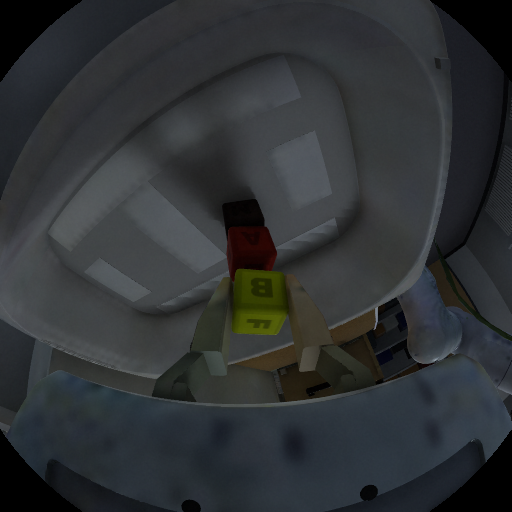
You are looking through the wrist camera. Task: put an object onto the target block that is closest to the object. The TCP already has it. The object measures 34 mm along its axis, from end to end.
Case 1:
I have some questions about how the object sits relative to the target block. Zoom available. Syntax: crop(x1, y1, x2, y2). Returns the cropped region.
crop(200, 220, 320, 340)
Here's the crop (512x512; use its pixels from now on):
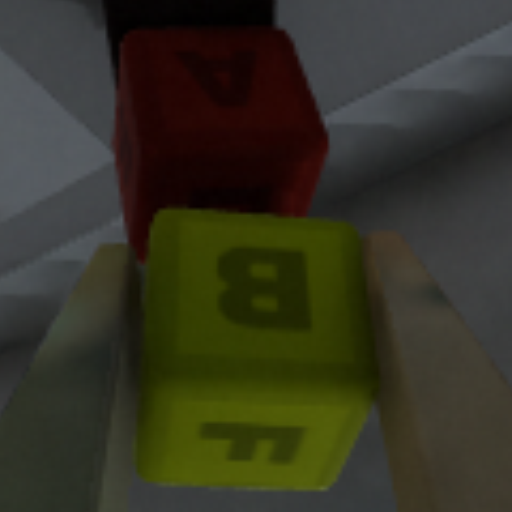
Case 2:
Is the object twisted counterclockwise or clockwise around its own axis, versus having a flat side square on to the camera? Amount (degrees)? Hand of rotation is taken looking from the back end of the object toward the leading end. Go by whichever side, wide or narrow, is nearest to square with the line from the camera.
9.3° clockwise
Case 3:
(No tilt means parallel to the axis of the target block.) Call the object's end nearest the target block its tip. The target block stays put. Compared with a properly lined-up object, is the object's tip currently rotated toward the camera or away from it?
The tip is rotated 6.9° away from the camera.
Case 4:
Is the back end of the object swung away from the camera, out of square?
No
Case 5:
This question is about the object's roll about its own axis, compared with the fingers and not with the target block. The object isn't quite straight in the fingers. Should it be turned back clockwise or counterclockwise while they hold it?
It should be turned back counterclockwise, 9.6 degrees.
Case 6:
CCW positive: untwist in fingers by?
+9.6°
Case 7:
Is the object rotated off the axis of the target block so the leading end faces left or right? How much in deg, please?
9.9° right
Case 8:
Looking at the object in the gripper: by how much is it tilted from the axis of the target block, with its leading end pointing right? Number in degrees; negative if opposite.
+9.9
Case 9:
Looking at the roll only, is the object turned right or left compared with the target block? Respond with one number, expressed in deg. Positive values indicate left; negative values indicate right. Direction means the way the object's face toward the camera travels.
+0.7
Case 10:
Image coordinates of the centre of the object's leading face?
(244, 272)
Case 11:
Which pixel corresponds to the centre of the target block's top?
(229, 211)
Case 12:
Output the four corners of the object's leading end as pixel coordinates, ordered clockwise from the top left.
(156, 199), (358, 215), (318, 333), (144, 321)
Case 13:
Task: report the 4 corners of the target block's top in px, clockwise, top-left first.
(150, 155), (331, 147), (294, 257), (136, 269)
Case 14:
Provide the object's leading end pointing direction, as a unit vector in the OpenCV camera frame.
[-0.02, -0.68, 0.73]
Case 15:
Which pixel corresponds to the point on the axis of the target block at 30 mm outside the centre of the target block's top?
(266, 351)
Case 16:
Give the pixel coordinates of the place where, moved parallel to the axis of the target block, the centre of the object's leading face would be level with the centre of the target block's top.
(228, 211)
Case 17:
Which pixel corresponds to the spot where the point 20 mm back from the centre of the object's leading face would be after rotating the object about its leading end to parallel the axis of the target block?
(270, 371)
